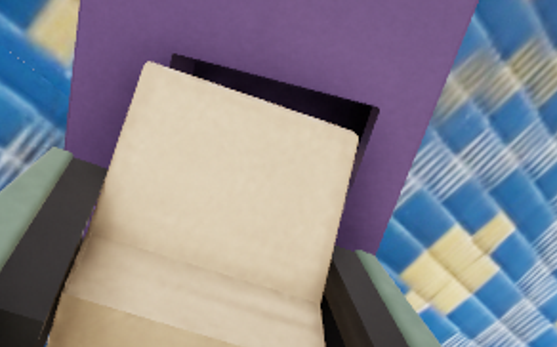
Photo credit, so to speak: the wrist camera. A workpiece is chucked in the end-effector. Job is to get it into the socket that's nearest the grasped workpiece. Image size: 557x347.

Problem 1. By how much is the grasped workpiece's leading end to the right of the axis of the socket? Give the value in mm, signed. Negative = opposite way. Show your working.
Leading end at (215, 193), socket at (246, 176)
Gap along the axis ≈ 15.5 mm
Pushed straight in, it lands at (231, 172)
Its miss has a component of 15.2 px to the left
Scale that way ≈ 3.82 px/mm
Offset = 15.2 / 3.82 = 4.0 mm
=> -4.0
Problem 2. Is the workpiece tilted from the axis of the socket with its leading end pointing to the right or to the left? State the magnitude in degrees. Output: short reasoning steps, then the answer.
Leading end at (215, 193)
30 mm back along its center line: (217, 258)
If it were straight, that would be at (172, 252)
The difference has a component of 43.9 px to the right
At about 5.39 px/mm, that's 43.9 / 5.39 = 8.1 mm
Its tail end leans asin(8.1 / 30) = 16° that way, so its leading end points to the left
=> left, 16 degrees
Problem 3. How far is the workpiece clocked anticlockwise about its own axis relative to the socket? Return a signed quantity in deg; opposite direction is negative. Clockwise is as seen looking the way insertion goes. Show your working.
Across its leading end, its midline runs from (116, 161) to (311, 225)
Matched to the socket, that would run from (113, 173) to (315, 214)
So it's rolled about 7° clockwise
=> -7
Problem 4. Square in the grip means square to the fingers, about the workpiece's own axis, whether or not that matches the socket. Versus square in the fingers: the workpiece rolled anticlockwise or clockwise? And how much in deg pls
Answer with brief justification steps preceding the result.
Across its leading end, its midline runs from (116, 161) to (311, 225)
Square in the fingers, that would run from (117, 159) to (310, 227)
So it's rolled about 2° anticlockwise
=> anticlockwise, 2 degrees
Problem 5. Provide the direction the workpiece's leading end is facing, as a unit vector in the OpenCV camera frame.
[0.03, -0.37, 0.93]
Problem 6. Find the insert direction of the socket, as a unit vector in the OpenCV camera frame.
[0.30, -0.34, 0.89]
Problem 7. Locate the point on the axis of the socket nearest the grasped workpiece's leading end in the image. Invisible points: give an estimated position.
(232, 197)
